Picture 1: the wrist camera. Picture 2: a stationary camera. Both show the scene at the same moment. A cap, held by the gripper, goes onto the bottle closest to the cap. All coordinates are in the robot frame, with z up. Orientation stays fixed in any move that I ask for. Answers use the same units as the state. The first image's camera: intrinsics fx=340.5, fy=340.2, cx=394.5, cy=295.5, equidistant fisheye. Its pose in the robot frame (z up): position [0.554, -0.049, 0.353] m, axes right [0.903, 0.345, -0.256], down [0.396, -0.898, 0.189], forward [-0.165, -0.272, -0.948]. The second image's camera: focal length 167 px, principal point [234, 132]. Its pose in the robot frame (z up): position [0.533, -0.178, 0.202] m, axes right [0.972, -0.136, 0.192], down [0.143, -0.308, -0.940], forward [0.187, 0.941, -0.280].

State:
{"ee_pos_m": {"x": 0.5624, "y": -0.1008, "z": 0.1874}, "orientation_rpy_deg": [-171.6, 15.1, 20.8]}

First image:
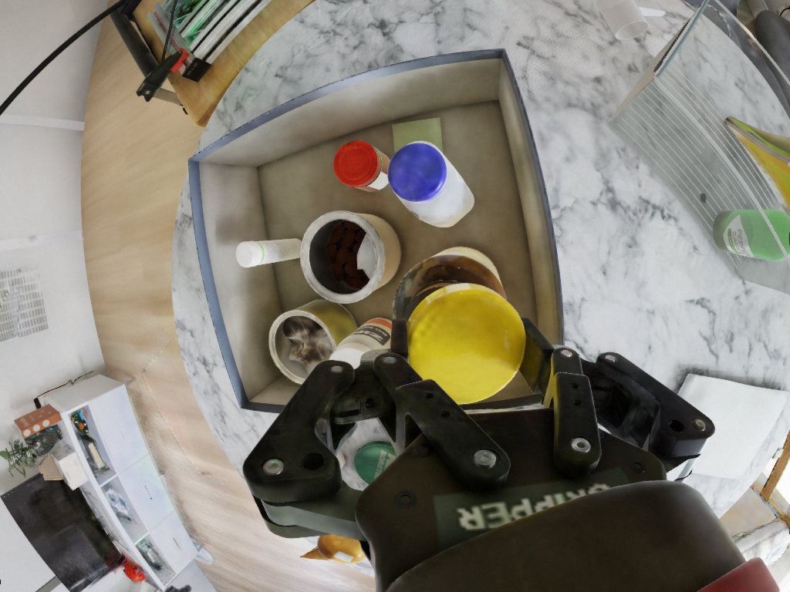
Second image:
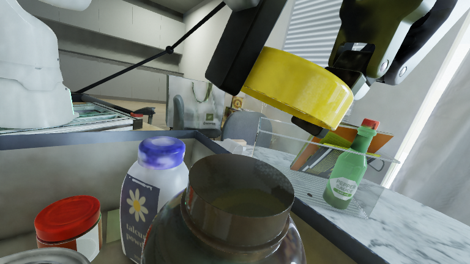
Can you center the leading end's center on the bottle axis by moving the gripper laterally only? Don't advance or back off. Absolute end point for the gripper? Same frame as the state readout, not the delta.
{"x": 0.5521, "y": -0.1101, "z": 0.1874}
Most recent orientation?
[-171.6, 15.1, 20.8]
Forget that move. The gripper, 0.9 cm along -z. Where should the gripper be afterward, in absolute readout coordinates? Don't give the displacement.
{"x": 0.5624, "y": -0.1008, "z": 0.1784}
